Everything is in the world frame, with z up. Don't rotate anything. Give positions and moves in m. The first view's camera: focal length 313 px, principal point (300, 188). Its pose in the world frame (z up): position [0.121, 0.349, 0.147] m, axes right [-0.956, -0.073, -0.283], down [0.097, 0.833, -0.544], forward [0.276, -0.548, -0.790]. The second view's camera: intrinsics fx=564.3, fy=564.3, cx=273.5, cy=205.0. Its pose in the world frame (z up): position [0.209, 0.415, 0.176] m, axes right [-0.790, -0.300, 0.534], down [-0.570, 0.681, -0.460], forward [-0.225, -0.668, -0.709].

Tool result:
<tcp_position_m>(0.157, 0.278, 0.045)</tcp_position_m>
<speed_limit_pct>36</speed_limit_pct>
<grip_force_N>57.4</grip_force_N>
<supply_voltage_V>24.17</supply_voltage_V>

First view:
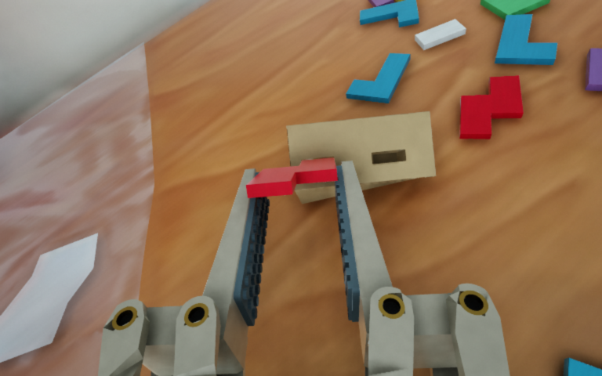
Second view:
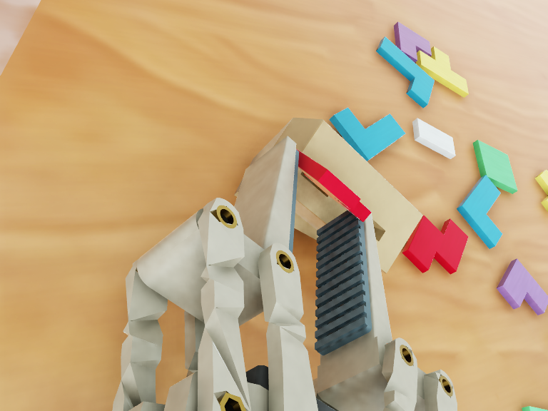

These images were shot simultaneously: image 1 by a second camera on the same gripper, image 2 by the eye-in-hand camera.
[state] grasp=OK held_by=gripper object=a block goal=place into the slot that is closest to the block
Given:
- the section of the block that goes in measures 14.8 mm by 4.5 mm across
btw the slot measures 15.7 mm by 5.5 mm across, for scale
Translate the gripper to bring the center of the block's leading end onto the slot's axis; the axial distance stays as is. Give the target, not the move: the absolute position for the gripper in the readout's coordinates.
(0.157, 0.278, 0.045)
